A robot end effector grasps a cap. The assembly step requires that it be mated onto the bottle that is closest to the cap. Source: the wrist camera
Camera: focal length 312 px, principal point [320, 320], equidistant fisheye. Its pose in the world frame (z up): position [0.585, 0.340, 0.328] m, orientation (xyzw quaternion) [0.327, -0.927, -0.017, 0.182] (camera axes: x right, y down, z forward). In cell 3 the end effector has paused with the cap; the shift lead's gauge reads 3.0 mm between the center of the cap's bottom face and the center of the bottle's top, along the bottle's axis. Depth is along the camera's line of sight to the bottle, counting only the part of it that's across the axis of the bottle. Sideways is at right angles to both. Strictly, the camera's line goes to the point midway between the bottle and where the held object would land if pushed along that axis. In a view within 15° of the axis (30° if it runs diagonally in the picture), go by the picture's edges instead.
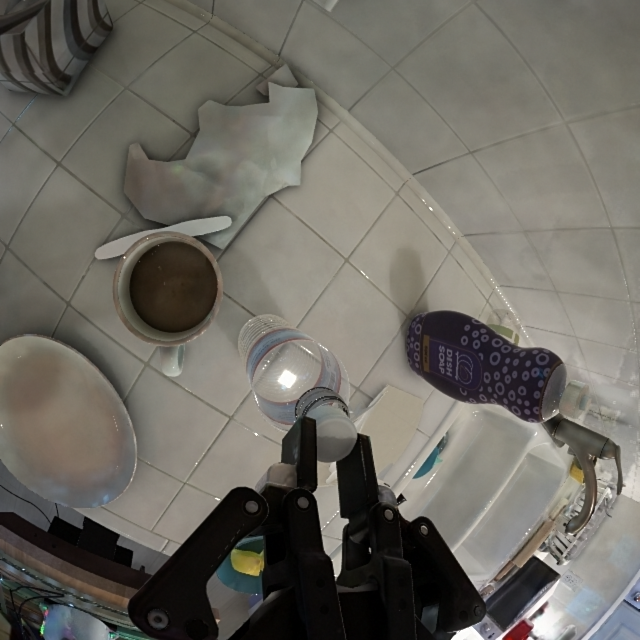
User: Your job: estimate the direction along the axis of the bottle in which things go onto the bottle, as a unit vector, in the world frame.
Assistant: [0.00, 0.00, -1.00]

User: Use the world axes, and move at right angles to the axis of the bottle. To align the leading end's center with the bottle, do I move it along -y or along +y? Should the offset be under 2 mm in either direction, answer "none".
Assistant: -y

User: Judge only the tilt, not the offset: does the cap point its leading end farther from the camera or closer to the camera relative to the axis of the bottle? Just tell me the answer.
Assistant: Farther

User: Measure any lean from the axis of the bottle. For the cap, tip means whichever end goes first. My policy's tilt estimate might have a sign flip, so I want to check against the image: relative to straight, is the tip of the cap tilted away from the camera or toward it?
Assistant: The tip is tilted away from the camera.

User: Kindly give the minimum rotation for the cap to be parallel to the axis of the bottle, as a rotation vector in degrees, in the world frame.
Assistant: [0, -4, 0]

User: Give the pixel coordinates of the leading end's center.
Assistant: [324, 429]

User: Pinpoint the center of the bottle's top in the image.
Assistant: [328, 422]

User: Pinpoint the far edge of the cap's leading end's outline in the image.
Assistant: [337, 445]

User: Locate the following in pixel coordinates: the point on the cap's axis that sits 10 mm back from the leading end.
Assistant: [330, 438]

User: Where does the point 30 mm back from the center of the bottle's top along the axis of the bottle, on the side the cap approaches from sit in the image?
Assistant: [353, 452]

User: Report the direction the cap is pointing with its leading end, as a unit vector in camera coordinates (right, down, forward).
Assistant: [-0.27, -0.11, 0.96]

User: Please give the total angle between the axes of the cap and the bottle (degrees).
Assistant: 4
